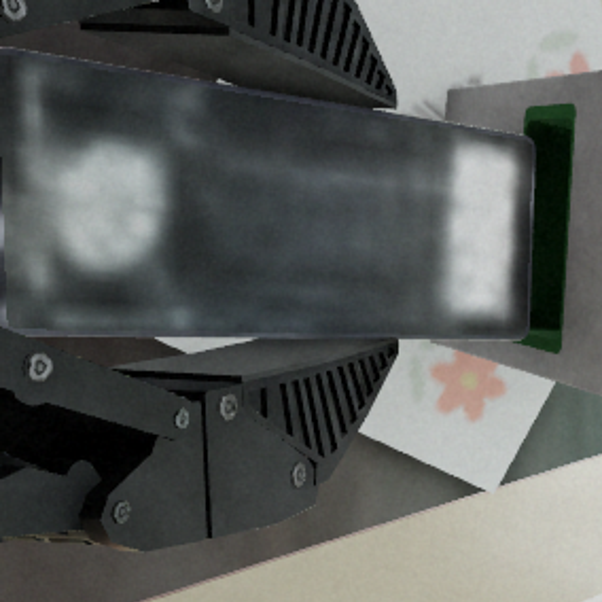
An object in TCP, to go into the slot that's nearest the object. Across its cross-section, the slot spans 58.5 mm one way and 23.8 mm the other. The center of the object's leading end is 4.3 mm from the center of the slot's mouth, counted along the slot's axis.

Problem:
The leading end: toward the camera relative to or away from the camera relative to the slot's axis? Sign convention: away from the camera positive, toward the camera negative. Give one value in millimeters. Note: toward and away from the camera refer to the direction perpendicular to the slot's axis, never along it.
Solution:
3
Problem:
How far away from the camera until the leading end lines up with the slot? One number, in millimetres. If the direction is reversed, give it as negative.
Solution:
-3
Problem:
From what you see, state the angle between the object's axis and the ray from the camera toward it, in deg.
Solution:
64.6
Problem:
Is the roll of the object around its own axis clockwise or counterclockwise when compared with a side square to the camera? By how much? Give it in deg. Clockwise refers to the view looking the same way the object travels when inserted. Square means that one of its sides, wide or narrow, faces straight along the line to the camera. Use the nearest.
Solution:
0.5 degrees counterclockwise
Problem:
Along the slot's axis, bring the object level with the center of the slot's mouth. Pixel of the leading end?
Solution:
(534, 240)
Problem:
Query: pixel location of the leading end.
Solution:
(521, 239)
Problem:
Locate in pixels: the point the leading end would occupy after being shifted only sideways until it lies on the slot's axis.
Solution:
(529, 226)
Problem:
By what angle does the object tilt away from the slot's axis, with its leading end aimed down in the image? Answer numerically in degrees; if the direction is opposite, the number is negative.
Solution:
-1.5
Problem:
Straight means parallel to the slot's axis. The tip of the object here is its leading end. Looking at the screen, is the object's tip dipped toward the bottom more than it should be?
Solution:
No
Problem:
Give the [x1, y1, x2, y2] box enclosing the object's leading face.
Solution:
[502, 139, 537, 337]
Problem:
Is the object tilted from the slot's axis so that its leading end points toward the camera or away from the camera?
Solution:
toward
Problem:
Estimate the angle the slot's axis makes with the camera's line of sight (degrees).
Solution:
55.1
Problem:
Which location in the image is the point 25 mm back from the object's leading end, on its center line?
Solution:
(431, 231)
